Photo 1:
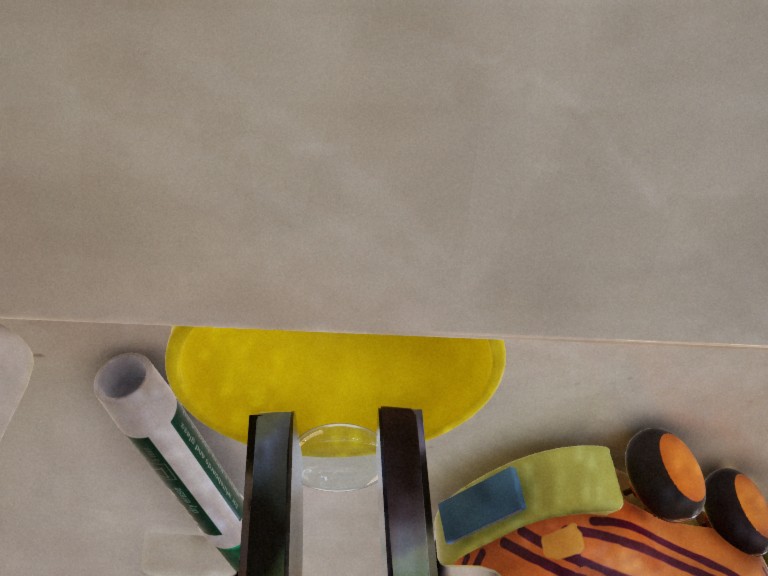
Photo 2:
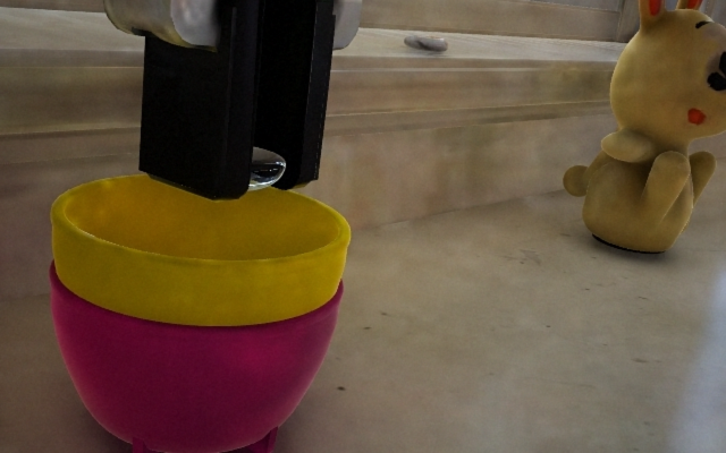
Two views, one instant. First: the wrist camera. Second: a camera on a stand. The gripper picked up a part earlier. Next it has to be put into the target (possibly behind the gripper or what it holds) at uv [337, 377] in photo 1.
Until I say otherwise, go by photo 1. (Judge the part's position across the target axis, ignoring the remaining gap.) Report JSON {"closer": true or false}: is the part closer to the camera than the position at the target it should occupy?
{"closer": false}

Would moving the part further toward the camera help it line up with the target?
Yes
